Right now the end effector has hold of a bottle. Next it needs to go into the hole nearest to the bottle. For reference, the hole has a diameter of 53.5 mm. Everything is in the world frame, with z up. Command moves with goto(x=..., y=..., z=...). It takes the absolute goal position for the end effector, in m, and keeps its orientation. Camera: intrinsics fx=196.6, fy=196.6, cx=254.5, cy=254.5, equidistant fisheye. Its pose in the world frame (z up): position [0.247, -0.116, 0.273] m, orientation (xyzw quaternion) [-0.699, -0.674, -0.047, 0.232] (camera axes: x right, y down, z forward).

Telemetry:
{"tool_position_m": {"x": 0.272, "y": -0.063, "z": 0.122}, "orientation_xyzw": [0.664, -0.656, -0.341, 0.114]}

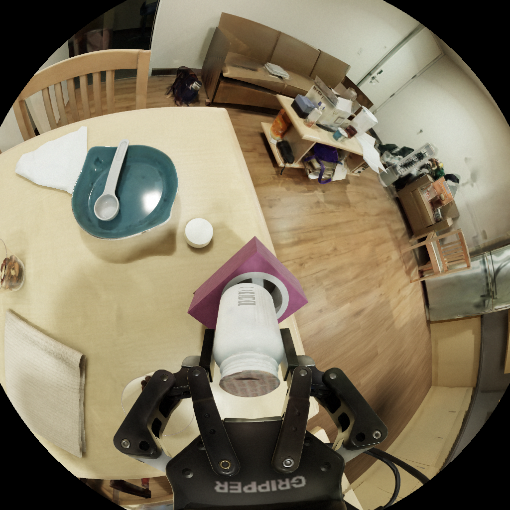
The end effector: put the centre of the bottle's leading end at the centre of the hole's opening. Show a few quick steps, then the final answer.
Now at {"x": 0.272, "y": -0.063, "z": 0.122}
Move by {"x": -0.001, "y": 0.008, "z": 0.001}
x: 0.272 - 0.001 = 0.271
y: -0.063 + 0.008 = -0.055
z: 0.122 + 0.001 = 0.123
Answer: goto(x=0.271, y=-0.055, z=0.123)
